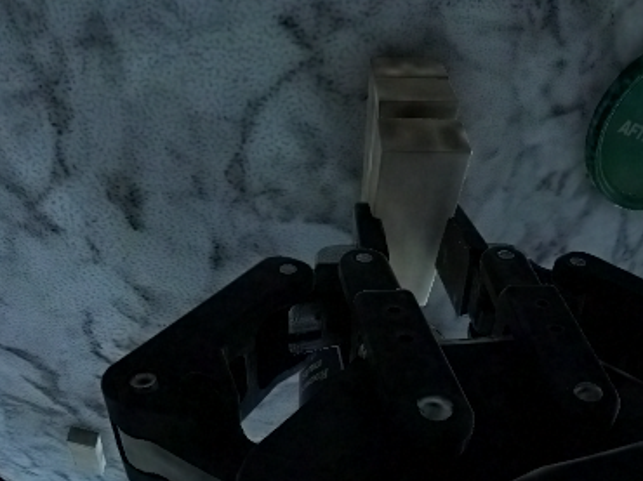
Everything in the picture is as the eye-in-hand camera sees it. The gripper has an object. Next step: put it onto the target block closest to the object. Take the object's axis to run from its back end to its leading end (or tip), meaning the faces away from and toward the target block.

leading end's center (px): (403, 208)
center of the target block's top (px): (407, 197)
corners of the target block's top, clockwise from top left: (377, 99), (461, 99), (428, 270), (362, 272)
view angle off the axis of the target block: 41.5°
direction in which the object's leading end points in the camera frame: [0.01, -0.64, 0.77]
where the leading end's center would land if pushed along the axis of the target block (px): (400, 198)
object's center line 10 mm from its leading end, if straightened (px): (407, 229)
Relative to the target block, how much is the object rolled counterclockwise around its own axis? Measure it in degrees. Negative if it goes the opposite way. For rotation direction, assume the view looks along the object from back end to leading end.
-1.1
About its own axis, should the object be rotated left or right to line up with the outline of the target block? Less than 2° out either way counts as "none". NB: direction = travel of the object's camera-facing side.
none
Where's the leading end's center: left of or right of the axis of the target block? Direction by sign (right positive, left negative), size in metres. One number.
-0.0023
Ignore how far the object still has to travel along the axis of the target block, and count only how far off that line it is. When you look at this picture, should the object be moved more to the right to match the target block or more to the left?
right
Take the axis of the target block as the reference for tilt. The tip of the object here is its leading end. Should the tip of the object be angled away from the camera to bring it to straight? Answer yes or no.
yes
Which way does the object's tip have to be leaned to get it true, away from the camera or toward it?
Away
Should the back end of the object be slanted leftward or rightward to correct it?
It should be slanted rightward.
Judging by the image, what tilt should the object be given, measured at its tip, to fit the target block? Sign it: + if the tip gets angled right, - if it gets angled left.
-2.0°
